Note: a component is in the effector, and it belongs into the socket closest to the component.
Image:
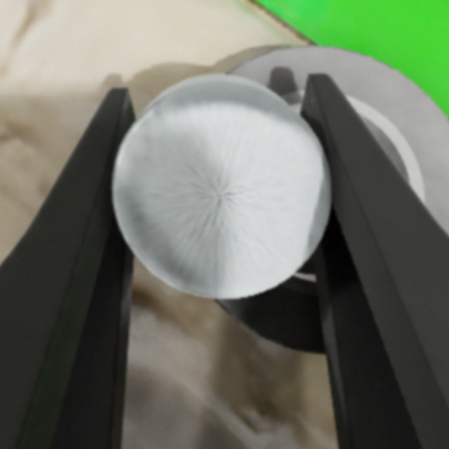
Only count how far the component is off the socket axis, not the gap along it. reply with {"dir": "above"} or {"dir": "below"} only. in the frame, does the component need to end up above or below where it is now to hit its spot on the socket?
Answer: {"dir": "below"}
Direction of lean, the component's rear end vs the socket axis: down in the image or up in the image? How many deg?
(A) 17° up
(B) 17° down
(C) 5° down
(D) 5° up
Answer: B
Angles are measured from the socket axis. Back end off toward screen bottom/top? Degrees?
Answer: Toward screen bottom, 17°
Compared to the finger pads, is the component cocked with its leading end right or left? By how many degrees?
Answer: 1° left
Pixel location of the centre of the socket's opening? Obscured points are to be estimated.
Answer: (320, 188)
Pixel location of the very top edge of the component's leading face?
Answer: (215, 73)
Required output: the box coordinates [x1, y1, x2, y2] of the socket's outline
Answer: [232, 102, 411, 282]
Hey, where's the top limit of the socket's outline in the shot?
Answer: (313, 101)
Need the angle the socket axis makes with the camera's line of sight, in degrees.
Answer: 12
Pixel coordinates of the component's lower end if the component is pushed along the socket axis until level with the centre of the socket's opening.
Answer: (216, 170)
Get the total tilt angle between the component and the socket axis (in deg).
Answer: 17
